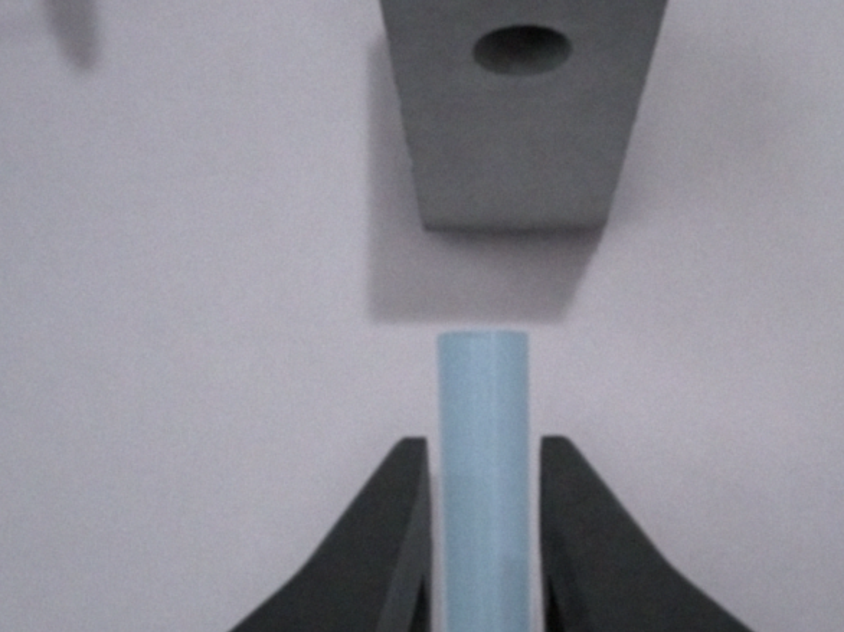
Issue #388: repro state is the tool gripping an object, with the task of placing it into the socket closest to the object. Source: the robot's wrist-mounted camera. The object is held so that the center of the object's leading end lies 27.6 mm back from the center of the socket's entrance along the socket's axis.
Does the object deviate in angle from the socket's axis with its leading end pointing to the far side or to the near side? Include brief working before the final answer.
If it were straight, the object would be seen about 75° from end-on
It's seen about 85° from end-on
Its back end leans 85 - 75 = 10° to the far side, so its leading end points to the near side
Answer: Near side

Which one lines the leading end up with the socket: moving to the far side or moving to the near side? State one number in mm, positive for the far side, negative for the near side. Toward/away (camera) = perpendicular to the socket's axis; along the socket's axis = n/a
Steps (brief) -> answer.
Leading end at (482, 329), socket at (522, 51)
Gap along the axis ≈ 27.6 mm
Pushed straight in, it lands at (475, 93)
Its miss has a component of 40.2 px to the far side
Scale that way ≈ 4.56 px/mm
Offset = 40.2 / 4.56 = 8.8 mm
Answer: -8.8

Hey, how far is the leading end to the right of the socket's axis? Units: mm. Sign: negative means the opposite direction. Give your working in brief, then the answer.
Leading end at (482, 329), socket at (522, 51)
Gap along the axis ≈ 27.6 mm
Pushed straight in, it lands at (475, 93)
Its miss has a component of 47.9 px left
Scale that way ≈ 9.18 px/mm
Offset = 47.9 / 9.18 = 5.2 mm
Answer: -5.2
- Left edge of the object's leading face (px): (435, 330)
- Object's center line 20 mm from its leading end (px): (485, 519)
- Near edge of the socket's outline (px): (522, 24)
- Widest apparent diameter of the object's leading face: 94 px
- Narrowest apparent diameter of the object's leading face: 8 px
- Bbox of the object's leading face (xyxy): [435, 325, 529, 333]
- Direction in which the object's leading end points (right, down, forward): [-0.02, -1.00, 0.09]
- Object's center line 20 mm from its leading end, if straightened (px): (487, 519)
